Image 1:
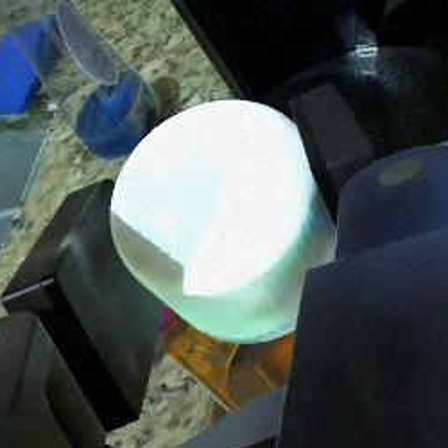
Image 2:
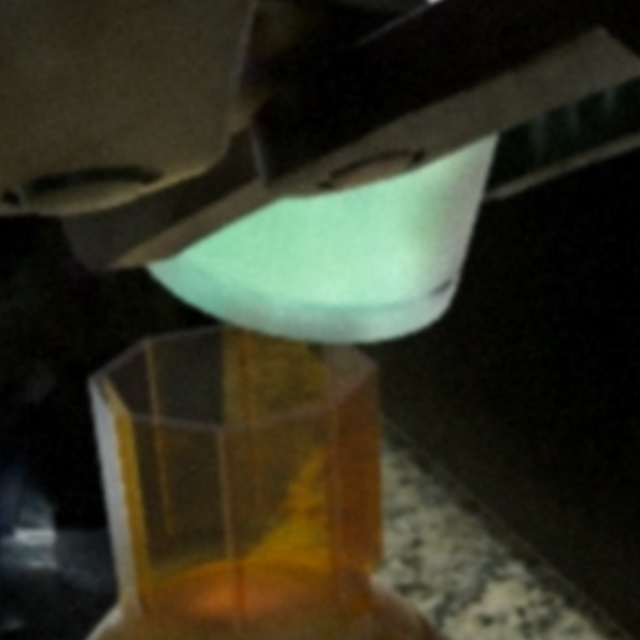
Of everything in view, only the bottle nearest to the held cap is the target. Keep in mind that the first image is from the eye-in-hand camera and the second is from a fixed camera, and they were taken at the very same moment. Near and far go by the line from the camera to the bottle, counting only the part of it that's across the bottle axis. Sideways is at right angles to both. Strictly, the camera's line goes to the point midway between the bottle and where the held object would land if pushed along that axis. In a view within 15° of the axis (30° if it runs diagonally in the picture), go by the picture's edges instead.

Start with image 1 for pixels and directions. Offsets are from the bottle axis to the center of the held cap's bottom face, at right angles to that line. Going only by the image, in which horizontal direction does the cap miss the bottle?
Rightward
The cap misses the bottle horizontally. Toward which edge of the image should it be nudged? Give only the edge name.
left
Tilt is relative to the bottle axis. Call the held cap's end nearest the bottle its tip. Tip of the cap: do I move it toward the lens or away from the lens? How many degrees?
Toward the lens, 18°
